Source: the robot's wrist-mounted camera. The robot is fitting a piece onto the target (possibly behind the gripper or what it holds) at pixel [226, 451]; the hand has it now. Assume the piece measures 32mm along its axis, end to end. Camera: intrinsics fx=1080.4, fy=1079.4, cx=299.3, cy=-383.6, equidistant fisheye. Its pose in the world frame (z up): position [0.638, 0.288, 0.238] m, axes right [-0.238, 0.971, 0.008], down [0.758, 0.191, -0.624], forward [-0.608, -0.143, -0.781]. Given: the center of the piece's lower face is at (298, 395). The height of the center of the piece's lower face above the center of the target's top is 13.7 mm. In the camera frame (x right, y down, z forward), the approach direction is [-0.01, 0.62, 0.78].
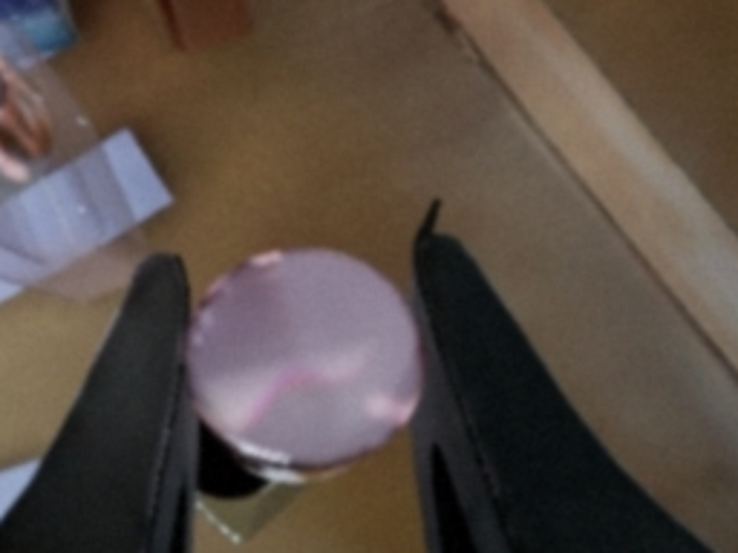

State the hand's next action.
Swing the piece's tail end 9° toward the bottom of the picture, pivoting on its leading end. Move the piece 7.9 mm to the left and 7.7 mm toward the bottom of the picture. Then push it straight on.

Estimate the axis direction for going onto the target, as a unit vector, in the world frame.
[0.00, 0.00, -1.00]

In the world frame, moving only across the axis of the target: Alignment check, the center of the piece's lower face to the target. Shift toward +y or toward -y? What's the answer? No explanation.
-y

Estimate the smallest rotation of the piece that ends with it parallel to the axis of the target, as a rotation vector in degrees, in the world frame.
[-2, 9, 0]
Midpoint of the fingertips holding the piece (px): (299, 283)
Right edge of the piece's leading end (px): (392, 394)
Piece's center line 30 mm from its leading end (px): (304, 355)
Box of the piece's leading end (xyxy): [203, 310, 391, 481]
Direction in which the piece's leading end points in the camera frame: [-0.02, 0.74, 0.67]
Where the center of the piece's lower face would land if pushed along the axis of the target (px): (297, 390)
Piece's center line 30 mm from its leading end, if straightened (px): (300, 412)
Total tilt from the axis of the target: 9°
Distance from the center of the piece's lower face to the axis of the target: 11.0 mm
